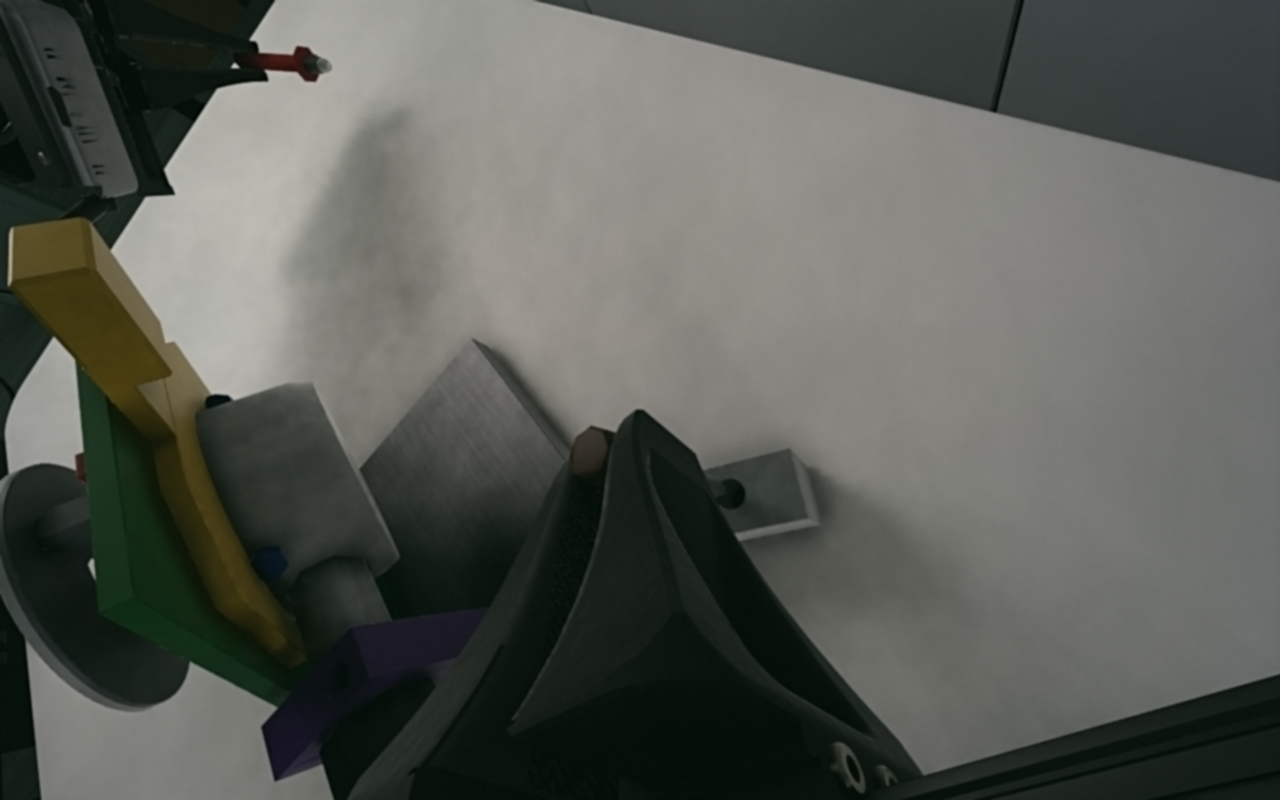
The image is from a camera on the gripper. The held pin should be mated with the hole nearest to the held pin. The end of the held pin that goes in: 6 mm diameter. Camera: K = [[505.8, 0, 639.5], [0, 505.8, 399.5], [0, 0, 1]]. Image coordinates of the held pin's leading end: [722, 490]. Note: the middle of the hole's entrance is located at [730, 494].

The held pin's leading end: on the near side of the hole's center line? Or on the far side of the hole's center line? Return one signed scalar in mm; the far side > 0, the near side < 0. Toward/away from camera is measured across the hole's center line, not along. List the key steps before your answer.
Leading end at [722, 490], hole at [730, 494]
Gap along the axis ≈ 2.7 mm
Pushed straight in, it lands at [725, 491]
Its miss has a component of 5.2 px to the far side
Scale that way ≈ 3.19 px/mm
Offset = 5.2 / 3.19 = 1.6 mm
So: +1.6

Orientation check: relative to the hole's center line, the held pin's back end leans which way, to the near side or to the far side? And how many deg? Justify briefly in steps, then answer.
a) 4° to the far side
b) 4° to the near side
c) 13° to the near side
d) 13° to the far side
If it were straight, the held pin would be seen about 17° from end-on
It's seen about 30° from end-on
Its back end leans 30 - 17 = 13° to the far side, so its leading end points to the near side
So: d

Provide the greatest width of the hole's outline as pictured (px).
31 px

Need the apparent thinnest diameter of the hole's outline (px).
30 px

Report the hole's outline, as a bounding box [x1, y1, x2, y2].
[715, 478, 745, 509]

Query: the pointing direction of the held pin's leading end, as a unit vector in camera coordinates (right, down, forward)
[0.61, 0.27, 0.75]

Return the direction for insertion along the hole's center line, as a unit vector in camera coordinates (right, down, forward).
[0.43, 0.26, 0.87]

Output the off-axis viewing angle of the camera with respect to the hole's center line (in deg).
16°

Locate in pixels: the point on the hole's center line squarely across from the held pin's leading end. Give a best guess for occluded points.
[727, 493]

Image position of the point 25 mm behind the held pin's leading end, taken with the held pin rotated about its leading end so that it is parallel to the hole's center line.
[695, 480]
